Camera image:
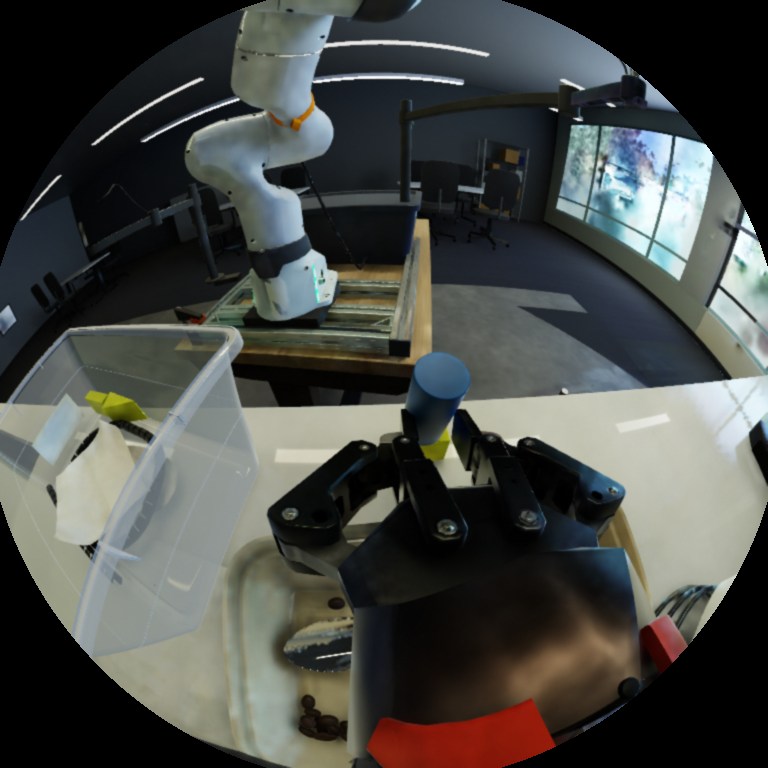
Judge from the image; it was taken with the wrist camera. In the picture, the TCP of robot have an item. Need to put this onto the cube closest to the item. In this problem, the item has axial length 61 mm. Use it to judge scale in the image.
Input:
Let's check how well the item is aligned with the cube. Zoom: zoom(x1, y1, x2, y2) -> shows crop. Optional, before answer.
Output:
zoom(320, 330, 490, 500)
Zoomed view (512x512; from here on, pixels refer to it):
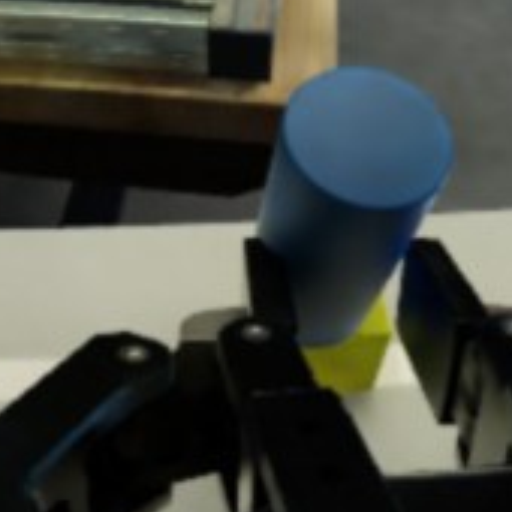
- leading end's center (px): [308, 288]
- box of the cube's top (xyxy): [256, 239, 395, 347]
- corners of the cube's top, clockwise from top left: [256, 250], [367, 239], [395, 333], [275, 347]
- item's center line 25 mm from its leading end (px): [331, 236]
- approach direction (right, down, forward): [0.01, 0.70, 0.72]
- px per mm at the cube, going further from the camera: 3.4
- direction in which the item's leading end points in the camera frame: [-0.06, 0.55, 0.83]
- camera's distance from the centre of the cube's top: 20.0 cm
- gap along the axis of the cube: 6 mm
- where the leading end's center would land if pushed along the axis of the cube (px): [306, 303]
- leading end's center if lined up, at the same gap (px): [326, 276]
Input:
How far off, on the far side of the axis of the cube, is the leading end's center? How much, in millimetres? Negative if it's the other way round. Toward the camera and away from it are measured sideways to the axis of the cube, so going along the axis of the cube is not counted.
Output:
-4
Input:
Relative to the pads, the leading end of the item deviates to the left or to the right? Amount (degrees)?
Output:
3° left
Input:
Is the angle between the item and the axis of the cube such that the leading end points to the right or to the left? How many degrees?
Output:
7° left
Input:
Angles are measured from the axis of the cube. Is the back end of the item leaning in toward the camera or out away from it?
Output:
toward
